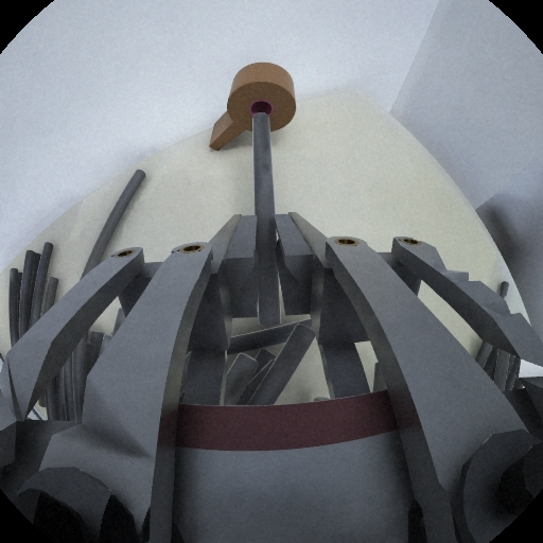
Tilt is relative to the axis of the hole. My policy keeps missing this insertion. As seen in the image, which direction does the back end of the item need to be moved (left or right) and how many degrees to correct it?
Left, 4 degrees
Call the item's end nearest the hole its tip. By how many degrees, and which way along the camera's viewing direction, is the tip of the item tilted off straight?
6° toward the camera
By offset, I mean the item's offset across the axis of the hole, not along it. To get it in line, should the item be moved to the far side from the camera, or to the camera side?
To the far side from the camera, 7.4 mm.
